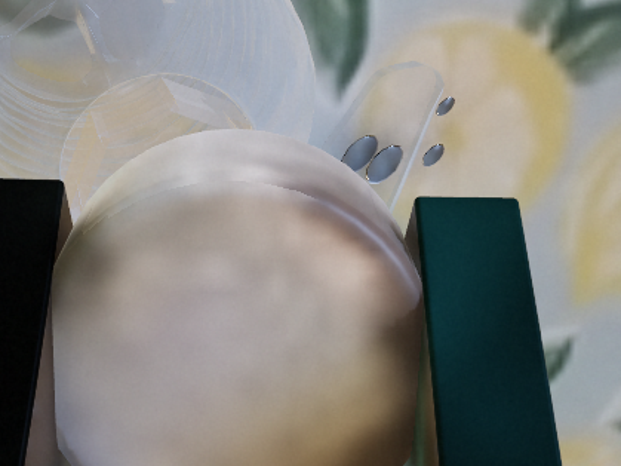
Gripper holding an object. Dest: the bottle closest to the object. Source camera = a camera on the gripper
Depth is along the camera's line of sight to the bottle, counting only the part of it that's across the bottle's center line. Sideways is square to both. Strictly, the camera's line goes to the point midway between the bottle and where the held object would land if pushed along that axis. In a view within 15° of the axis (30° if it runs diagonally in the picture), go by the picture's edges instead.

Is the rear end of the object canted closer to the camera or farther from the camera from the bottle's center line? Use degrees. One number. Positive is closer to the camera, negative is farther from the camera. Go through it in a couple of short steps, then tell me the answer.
Leading end at [237, 294]
10 mm back along its center line: [235, 350]
If it were straight, that would be at [266, 352]
The difference has a component of 13.7 px closer to the camera
At about 12.17 px/mm, that's 13.7 / 12.17 = 1.1 mm
Its rear end leans asin(1.1 / 10) = 6° that way, so its leading end points farther from the camera
Final answer: 6
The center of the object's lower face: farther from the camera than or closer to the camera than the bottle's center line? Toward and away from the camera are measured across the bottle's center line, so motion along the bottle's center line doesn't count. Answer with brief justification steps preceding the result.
Leading end at [237, 294], bottle at [177, 203]
Gap along the axis ≈ 30.8 mm
Pushed straight on, it lands at [177, 175]
Its miss has a component of 25.4 px closer to the camera
Scale that way ≈ 8.63 px/mm
Offset = 25.4 / 8.63 = 2.9 mm
Final answer: closer
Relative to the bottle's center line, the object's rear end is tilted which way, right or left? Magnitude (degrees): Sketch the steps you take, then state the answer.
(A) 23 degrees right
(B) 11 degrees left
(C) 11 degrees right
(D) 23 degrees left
Leading end at [237, 294]
10 mm back along its center line: [235, 350]
If it were straight, that would be at [266, 352]
The difference has a component of 27.1 px left
At about 14.0 px/mm, that's 27.1 / 14.0 = 1.9 mm
Its rear end leans asin(1.9 / 10) = 11° that way, so its leading end points right
Final answer: B
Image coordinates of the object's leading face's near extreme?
[165, 136]
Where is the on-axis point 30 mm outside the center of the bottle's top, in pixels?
[235, 326]
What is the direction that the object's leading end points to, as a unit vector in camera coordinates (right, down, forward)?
[0.02, -0.30, 0.95]
